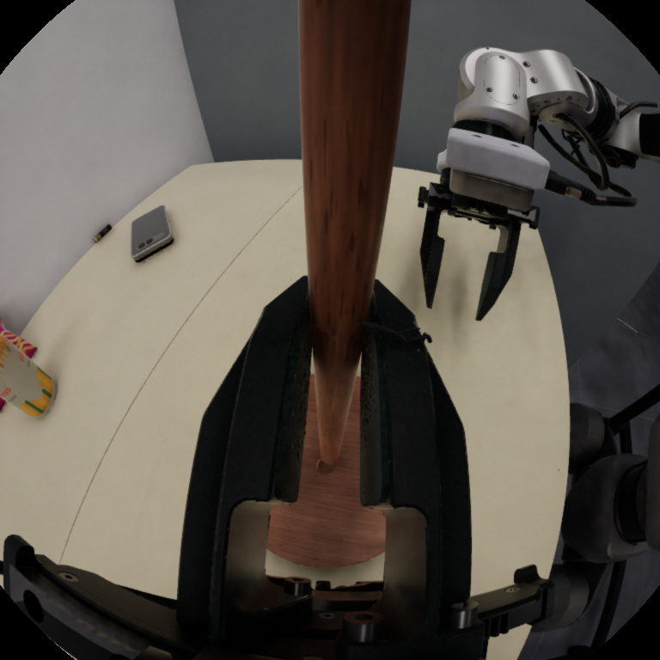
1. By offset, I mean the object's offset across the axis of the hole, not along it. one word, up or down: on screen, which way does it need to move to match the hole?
down
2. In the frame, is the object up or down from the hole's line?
It's up from the line in the frame.
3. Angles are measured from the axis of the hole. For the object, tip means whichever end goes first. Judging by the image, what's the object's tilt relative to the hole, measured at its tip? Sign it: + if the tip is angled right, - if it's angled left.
-5°
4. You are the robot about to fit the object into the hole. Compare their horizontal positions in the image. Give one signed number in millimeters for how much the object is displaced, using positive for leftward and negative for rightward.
-3.3 mm
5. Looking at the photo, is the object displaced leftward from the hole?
No
